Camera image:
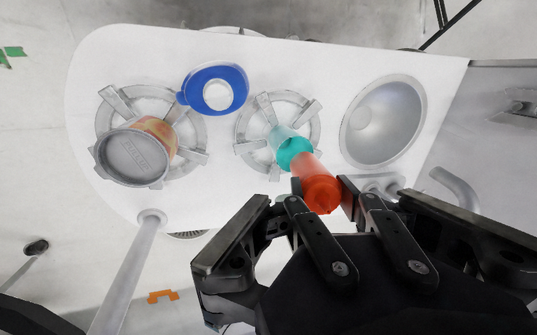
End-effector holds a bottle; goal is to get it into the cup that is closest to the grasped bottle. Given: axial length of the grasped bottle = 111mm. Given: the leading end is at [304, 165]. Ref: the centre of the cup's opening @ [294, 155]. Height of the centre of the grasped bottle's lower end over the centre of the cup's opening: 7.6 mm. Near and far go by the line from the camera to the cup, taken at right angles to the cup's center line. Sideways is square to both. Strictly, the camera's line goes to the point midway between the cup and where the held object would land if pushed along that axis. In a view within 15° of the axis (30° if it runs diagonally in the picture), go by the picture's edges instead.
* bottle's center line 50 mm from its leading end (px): [312, 179]
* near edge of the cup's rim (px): [283, 141]
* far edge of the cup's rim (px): [304, 167]
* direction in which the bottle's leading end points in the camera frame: [0.02, -0.28, 0.96]
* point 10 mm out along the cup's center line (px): [297, 158]
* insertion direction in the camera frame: [-0.21, -0.45, 0.87]
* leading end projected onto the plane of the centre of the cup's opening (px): [302, 162]
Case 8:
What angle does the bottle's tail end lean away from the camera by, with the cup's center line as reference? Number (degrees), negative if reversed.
-17
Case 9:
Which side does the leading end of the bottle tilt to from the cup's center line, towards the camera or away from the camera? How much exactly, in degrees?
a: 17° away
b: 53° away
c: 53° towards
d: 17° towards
a
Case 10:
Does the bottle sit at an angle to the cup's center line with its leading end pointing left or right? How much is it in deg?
right, 3°
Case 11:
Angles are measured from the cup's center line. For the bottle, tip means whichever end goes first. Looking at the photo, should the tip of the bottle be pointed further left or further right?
It should be pointed further left.
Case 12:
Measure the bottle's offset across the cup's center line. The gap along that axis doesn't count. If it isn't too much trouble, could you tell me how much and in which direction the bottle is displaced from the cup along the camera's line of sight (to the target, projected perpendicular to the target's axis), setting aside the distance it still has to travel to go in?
15.1 mm away from the camera
